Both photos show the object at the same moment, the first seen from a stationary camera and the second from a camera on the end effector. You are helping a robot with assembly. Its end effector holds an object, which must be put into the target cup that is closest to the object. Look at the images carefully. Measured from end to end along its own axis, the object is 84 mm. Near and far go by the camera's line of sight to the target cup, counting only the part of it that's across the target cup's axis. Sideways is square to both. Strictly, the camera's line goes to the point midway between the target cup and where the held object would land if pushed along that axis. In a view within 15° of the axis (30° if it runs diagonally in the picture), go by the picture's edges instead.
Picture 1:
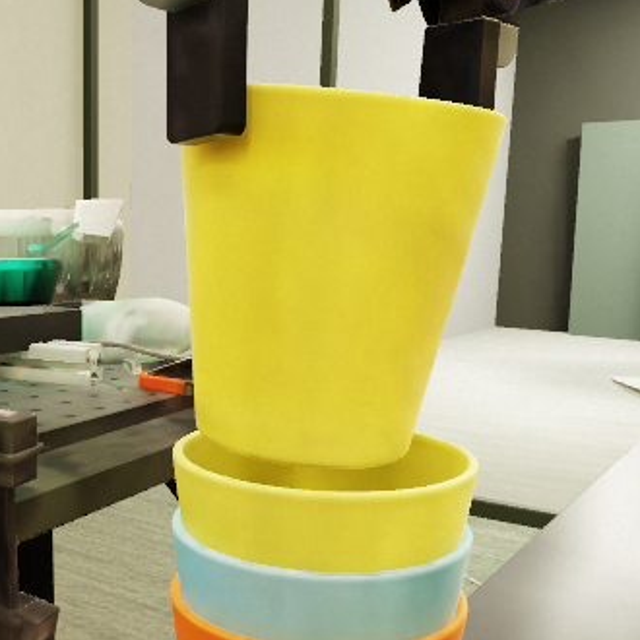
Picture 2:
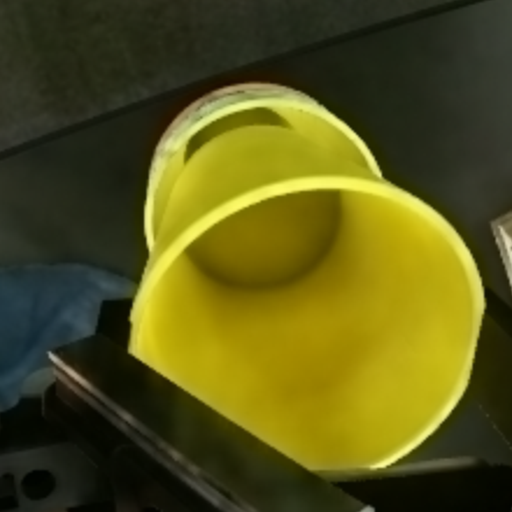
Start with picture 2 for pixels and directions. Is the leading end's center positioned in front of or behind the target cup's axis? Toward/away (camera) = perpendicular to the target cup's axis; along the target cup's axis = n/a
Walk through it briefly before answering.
Picture 2: leading end at (258, 210), target cup at (268, 221)
Picture 1: leading end at (301, 437), target cup at (323, 450)
Let g be the gap along the axis, d the offset away from picture 2's camera, and s the offset to the right in picture 2
s ≈ -1.8 mm
In picture 2 it looks -4.6 mm out along the axis: 0.33 g + 0.94 d + 0.01 s = -4.6
In picture 1 it looks 3.1 mm out along the axis: 0.97 g - 0.1 d + 0.22 s = 3.1
Solving: g = 3.0 mm, d = -5.9 mm
So: In front

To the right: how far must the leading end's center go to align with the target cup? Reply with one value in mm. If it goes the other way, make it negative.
1.8

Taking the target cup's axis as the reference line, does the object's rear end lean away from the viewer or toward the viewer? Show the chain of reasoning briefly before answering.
Leading end at (258, 210)
50 mm back along its center line: (285, 282)
If it were straight, that would be at (280, 269)
The difference has a component of 14.7 px away from the viewer
At about 3.68 px/mm, that's 14.7 / 3.68 = 4.0 mm
Its rear end leans asin(4.0 / 50) = 5° that way, so its leading end points toward the viewer
So: Away
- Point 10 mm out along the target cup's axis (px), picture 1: (325, 413)
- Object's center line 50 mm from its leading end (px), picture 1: (323, 246)
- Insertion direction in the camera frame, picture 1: [-0.03, 0.98, 0.19]
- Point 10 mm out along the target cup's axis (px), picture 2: (272, 231)
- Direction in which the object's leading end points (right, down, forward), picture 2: [-0.05, -0.39, 0.92]
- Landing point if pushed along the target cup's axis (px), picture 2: (257, 207)
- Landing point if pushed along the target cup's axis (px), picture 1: (300, 448)

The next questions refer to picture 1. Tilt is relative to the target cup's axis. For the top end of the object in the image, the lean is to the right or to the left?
right

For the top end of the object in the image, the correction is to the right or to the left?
left
